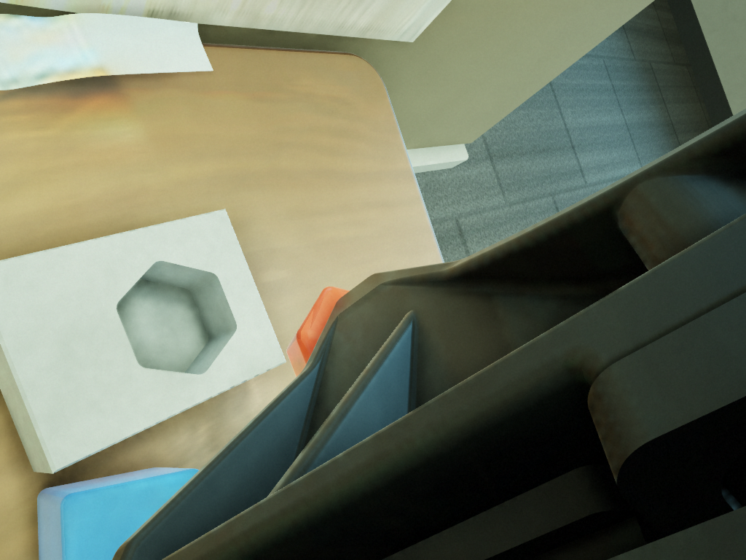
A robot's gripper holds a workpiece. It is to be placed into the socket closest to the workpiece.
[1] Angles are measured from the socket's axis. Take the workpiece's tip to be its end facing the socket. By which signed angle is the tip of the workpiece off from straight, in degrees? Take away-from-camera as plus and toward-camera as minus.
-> -4°

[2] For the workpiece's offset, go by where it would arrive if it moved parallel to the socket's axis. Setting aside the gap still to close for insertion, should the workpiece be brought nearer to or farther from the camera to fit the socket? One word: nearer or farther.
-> nearer

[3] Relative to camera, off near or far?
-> Far

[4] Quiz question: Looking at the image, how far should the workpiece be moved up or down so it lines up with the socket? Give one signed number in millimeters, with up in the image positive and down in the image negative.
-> +20.3 mm

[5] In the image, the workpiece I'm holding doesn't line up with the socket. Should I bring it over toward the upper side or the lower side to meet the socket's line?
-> upper
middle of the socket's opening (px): (180, 317)
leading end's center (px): (311, 355)
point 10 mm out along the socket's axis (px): (195, 309)
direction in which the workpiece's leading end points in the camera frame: [-0.67, 0.24, 0.70]
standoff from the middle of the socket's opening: 24.9 mm
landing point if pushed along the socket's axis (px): (263, 367)
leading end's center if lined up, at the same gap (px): (220, 296)
